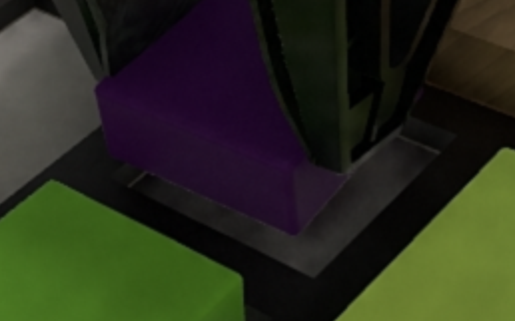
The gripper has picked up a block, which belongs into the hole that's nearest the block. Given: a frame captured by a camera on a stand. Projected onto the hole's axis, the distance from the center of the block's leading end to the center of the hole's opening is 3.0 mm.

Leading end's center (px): [265, 126]
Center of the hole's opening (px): [283, 156]
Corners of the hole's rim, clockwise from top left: [106, 177], [257, 54], [459, 135], [314, 279]
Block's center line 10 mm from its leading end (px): [257, 61]
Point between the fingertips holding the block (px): [246, 85]
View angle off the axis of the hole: 50.3 degrees
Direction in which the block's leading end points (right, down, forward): [0.16, 0.69, 0.71]
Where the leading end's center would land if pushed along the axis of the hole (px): [266, 145]
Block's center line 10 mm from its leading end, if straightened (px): [263, 57]
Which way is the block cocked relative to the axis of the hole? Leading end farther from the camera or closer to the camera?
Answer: Farther
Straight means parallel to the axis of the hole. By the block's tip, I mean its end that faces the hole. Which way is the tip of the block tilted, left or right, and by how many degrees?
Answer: Right, 3.9 degrees
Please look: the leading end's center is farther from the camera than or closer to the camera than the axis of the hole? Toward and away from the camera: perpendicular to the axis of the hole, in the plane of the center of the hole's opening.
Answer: Farther
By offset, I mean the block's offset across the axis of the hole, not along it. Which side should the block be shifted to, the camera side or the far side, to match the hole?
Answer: The camera side, 2 mm.
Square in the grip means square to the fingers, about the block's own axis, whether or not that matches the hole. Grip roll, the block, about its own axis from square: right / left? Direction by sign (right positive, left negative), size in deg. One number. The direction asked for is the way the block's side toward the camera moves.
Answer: 0.4
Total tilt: 5.7 degrees
